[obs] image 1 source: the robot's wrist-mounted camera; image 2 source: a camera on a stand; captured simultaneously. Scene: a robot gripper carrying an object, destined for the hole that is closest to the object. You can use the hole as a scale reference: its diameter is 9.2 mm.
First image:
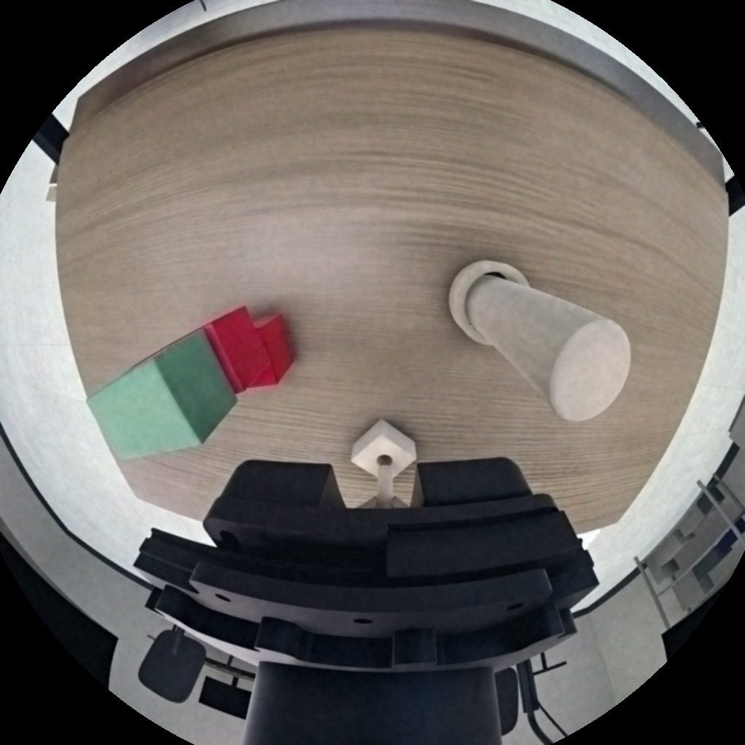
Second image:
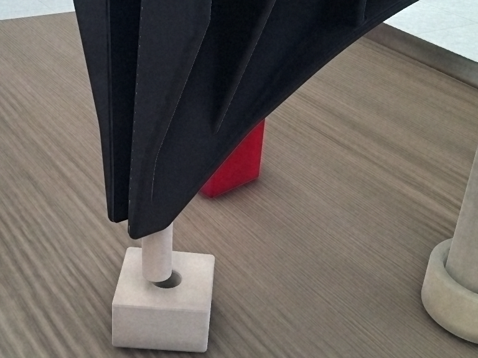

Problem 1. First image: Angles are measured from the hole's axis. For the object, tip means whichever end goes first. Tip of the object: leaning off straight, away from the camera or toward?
Toward
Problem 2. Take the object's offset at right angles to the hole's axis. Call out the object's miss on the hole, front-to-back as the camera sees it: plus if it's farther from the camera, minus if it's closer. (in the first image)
+4 mm
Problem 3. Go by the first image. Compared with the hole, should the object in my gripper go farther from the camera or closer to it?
It should go closer to the camera.
